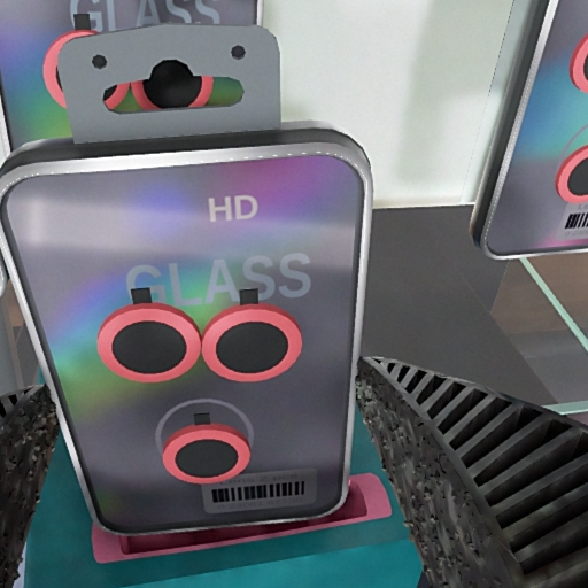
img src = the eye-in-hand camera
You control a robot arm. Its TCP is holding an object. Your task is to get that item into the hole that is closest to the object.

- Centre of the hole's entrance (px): x=245, y=516
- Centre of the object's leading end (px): x=222, y=513
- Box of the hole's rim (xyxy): [117, 480, 364, 554]
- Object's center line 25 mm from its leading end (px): x=214, y=443
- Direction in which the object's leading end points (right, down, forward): [0.04, 0.78, 0.63]
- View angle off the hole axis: 34°
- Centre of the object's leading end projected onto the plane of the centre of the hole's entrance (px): x=222, y=520

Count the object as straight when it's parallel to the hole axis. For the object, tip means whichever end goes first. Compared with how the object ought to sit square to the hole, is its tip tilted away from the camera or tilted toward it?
Away from the camera

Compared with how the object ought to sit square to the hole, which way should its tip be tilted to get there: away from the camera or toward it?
Toward it

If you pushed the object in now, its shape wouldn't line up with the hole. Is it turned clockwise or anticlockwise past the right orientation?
It's turned clockwise past it.

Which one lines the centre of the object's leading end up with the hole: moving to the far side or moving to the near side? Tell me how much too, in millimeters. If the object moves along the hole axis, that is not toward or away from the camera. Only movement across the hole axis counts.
1.3 mm to the far side

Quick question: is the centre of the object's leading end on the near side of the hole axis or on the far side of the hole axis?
Near side
